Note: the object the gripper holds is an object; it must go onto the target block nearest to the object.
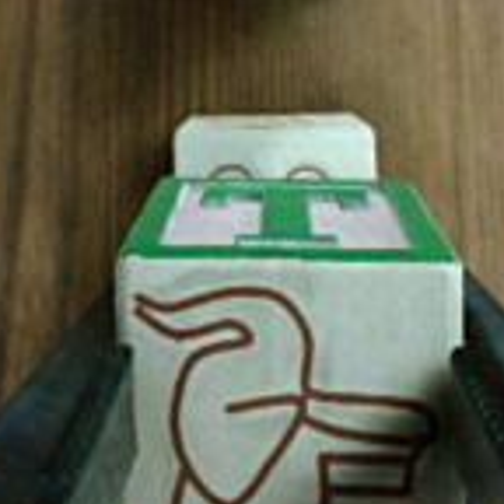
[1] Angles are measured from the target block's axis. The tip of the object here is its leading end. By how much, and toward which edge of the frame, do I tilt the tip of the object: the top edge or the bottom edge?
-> 4.6° toward the bottom edge
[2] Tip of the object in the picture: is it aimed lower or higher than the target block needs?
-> higher
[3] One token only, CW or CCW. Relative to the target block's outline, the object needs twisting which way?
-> CCW
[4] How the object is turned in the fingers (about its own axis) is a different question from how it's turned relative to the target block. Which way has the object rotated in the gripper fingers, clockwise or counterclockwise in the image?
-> Clockwise
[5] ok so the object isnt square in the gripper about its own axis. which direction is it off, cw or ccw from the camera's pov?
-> cw
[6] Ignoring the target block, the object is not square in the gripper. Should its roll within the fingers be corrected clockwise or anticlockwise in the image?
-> Anticlockwise
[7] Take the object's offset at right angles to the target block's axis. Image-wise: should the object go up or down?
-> Up
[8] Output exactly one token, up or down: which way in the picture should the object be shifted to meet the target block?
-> up
